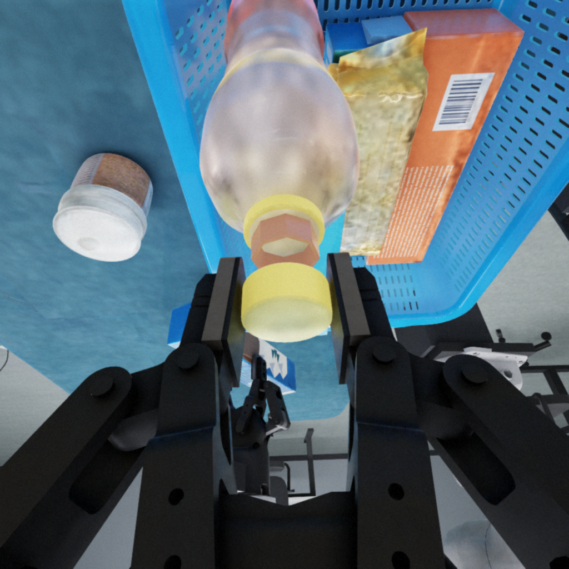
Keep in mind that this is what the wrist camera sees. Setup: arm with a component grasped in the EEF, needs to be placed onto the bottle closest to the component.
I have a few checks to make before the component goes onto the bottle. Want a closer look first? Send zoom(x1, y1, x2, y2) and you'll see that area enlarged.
zoom(190, 210, 340, 360)
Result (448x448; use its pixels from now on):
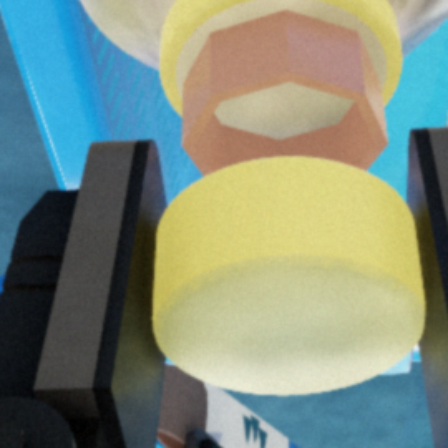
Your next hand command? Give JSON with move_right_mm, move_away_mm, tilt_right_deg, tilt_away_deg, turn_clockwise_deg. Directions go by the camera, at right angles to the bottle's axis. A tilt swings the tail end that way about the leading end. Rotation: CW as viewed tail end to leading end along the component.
{"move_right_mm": 0.5, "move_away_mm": -3.6, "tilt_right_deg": 0, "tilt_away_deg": 0, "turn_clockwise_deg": 0}
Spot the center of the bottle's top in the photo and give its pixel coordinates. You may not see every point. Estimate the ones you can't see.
x=285, y=145
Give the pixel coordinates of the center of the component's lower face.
x=285, y=232
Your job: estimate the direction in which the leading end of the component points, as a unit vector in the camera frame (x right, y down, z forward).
[-0.04, -0.81, 0.59]
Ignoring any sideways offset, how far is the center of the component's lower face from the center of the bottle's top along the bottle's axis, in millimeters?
10.0 mm
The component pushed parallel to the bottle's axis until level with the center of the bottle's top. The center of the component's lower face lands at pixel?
x=282, y=164
